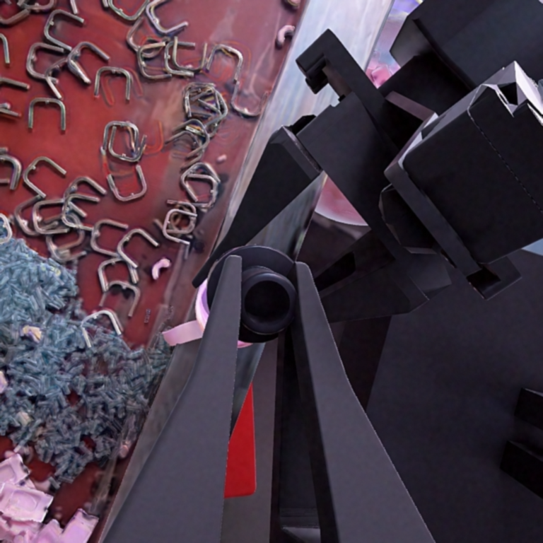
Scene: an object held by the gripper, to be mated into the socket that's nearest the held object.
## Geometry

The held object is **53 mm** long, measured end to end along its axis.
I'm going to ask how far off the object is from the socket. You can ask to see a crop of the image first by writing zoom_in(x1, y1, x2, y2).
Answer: zoom_in(160, 180, 360, 380)
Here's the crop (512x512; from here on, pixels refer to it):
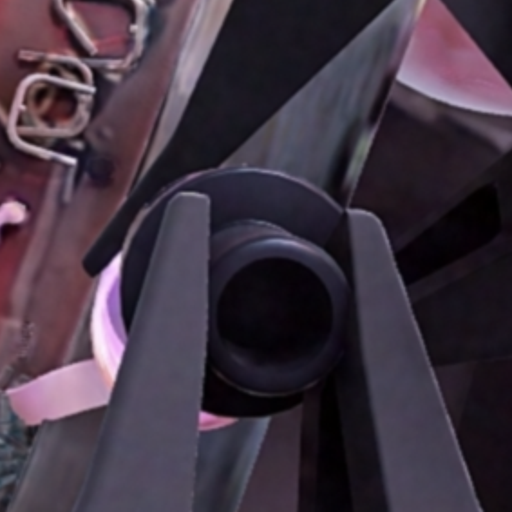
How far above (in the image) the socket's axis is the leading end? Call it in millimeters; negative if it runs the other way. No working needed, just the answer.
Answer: 10
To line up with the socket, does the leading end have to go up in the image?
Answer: no
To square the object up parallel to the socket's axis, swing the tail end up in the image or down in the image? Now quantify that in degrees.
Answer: up, 1 deg
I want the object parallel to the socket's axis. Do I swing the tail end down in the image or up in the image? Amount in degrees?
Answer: up, 1 deg
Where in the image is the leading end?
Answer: (222, 271)
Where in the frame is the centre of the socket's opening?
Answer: (194, 328)
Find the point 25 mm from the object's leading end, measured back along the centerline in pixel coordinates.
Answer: (242, 288)
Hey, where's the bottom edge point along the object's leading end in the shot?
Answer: (222, 373)
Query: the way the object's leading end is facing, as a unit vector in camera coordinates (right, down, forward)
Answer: [-0.14, -0.04, 0.99]
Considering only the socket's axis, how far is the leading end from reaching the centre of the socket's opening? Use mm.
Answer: Unclear when looking along the axis: about 11 to 29 mm. A side view would settle it.
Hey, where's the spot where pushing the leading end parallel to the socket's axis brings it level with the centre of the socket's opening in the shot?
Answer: (211, 264)
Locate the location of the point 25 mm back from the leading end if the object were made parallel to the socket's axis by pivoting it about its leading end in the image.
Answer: (242, 284)
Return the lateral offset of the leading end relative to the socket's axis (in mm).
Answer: 10 mm
